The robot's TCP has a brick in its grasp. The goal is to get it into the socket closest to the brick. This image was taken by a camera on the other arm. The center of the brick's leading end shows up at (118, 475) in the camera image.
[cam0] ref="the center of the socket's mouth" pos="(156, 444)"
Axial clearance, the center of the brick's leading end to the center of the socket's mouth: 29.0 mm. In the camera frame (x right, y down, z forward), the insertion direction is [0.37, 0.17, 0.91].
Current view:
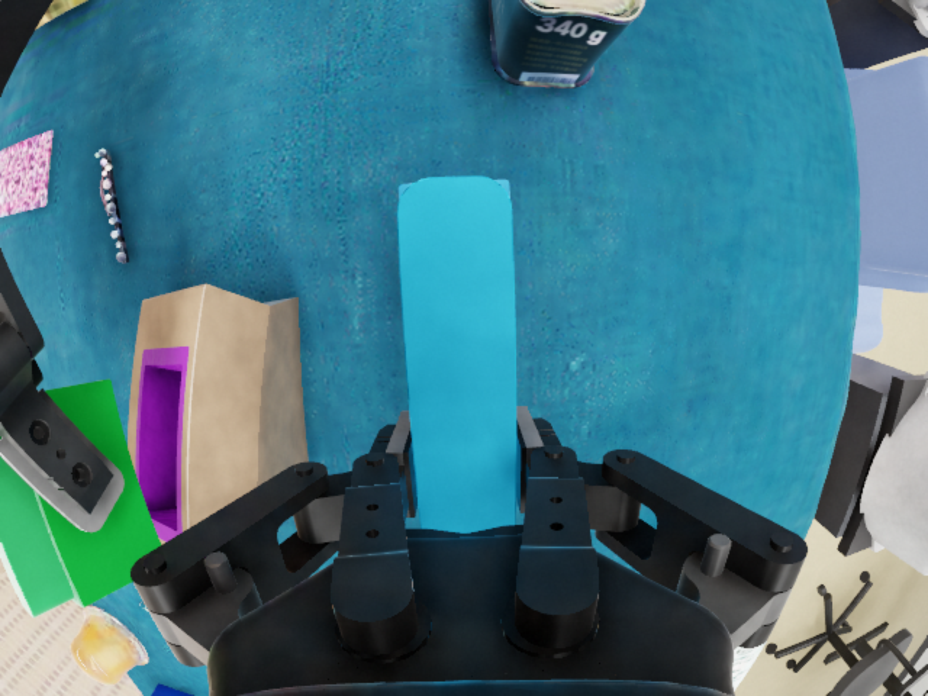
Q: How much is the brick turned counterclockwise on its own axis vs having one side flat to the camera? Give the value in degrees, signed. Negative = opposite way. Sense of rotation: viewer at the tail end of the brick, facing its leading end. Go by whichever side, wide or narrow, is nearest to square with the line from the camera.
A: -5
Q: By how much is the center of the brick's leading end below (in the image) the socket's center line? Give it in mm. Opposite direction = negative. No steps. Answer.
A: 12.0
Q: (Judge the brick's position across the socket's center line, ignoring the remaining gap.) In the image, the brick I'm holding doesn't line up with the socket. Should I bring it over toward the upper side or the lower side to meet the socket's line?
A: upper
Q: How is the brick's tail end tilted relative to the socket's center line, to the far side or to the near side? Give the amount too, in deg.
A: 1° to the near side
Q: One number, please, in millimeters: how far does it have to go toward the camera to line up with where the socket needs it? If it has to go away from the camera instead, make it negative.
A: -23.0 mm
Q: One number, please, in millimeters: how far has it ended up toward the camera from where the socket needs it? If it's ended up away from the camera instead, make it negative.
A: +23.0 mm
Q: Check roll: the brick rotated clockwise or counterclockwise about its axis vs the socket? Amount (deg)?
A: 12° counterclockwise
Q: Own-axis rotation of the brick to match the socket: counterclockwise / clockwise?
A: Clockwise
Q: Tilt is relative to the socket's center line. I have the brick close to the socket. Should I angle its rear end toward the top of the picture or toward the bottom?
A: Top
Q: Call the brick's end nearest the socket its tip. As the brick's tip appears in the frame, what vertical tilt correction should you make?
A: Tip tilted down
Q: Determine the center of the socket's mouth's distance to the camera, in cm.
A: 20.0 cm
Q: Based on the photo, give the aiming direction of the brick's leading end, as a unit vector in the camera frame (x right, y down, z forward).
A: [0.32, -0.10, 0.94]
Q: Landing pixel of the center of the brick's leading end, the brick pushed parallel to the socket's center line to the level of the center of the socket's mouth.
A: (184, 474)
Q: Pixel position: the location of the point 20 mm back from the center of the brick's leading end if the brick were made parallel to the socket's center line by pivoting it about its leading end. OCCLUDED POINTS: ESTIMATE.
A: (67, 474)
